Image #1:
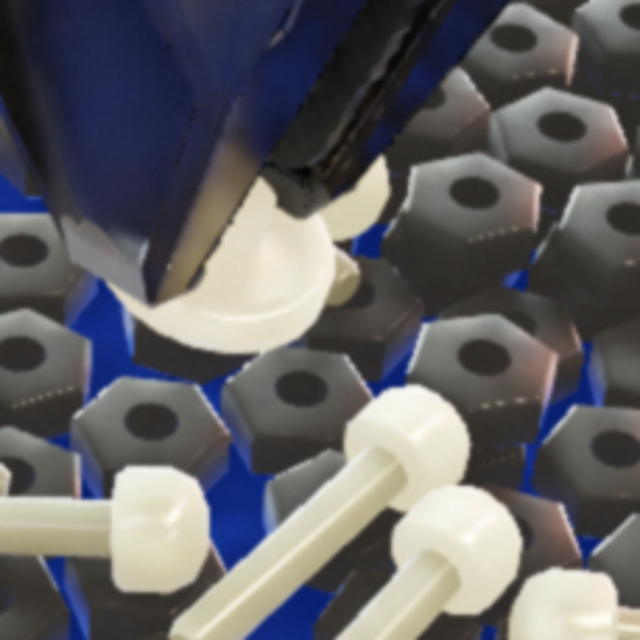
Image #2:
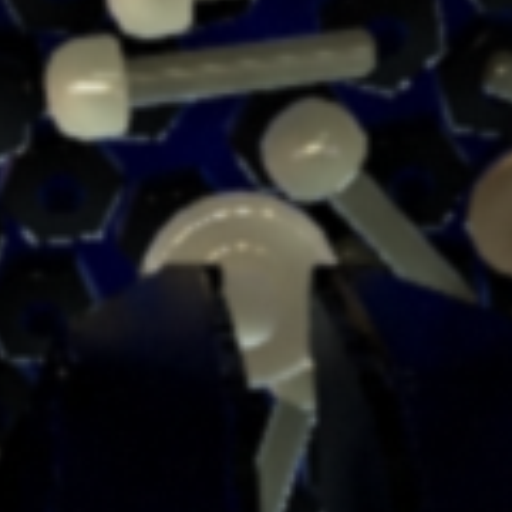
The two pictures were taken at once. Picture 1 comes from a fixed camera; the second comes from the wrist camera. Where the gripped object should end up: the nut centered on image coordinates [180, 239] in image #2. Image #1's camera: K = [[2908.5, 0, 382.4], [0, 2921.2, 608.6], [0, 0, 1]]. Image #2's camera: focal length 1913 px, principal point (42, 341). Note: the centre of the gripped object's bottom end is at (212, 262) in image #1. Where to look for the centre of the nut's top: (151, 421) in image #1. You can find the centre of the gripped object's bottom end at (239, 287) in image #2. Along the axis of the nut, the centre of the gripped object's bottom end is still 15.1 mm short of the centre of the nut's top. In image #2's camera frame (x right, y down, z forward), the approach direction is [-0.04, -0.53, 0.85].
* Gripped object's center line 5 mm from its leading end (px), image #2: (245, 315)
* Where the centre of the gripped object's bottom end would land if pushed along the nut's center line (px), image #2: (209, 170)
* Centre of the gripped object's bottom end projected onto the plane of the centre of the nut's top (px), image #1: (195, 486)

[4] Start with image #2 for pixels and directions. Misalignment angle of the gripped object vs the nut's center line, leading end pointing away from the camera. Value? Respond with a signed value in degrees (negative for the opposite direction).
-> 13

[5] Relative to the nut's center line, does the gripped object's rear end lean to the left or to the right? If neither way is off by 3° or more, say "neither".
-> neither

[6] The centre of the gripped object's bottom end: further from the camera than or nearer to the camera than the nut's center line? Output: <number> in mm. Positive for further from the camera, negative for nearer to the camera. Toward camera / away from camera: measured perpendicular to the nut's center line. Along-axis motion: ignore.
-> -4.6

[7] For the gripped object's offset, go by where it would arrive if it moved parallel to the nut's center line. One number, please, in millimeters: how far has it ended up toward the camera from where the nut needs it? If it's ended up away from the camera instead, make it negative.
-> +4.6 mm

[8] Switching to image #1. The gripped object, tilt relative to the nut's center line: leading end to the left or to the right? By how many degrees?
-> 11° left

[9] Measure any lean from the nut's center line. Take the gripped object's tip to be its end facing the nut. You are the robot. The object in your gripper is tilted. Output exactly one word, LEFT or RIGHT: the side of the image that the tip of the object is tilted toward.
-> LEFT

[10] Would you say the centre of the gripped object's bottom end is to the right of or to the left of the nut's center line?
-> Right
